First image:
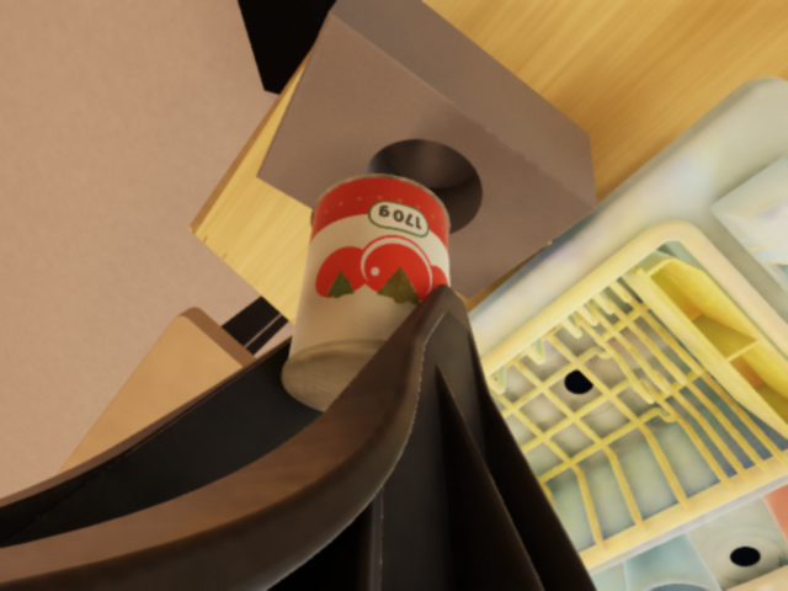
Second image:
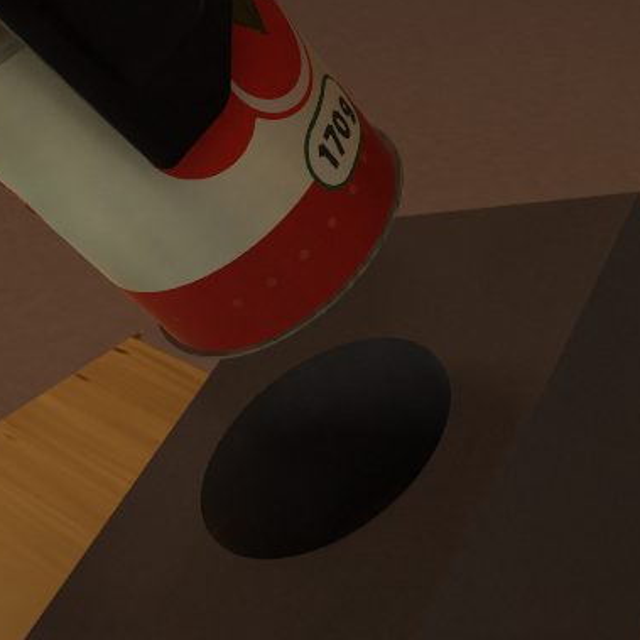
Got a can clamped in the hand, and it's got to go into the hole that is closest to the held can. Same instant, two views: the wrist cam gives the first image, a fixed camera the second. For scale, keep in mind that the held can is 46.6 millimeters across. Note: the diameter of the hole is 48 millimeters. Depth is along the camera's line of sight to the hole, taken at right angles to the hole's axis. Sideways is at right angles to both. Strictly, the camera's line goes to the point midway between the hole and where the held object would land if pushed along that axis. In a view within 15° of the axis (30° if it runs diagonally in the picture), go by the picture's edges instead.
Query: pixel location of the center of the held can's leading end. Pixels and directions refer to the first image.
[380, 228]
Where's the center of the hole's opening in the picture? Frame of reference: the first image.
[421, 193]
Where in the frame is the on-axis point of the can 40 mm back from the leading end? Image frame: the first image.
[374, 331]
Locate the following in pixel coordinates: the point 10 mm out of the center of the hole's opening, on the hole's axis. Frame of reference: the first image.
[417, 209]
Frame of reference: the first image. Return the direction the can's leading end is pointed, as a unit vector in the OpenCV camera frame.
[0.03, -0.82, 0.57]
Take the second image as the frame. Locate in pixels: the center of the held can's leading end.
[273, 234]
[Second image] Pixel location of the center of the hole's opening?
[321, 440]
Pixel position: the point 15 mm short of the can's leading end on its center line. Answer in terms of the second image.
[216, 172]
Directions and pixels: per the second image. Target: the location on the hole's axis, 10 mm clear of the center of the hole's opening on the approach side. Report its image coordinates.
[291, 400]
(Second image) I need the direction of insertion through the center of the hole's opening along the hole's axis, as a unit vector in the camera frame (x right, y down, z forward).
[0.49, 0.71, 0.51]
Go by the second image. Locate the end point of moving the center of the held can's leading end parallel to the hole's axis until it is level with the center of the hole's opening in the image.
[376, 382]
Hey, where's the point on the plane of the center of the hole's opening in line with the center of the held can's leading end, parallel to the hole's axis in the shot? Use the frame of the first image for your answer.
[399, 167]
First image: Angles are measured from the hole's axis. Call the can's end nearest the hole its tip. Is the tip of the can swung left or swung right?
It's swung left.
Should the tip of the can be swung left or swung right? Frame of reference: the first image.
It should be swung right.
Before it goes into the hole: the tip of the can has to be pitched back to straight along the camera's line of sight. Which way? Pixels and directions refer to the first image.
Away from the lens
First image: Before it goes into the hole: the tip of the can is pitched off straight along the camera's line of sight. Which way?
Toward the lens
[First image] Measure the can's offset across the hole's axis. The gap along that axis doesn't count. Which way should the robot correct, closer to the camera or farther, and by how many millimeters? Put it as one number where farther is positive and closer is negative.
+8.7 mm
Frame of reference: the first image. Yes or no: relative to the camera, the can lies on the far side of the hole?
No
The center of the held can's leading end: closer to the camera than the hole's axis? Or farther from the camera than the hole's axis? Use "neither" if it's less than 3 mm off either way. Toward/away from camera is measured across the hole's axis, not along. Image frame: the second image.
farther
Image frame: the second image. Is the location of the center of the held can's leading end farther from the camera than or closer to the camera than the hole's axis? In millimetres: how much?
farther, 4.2 mm
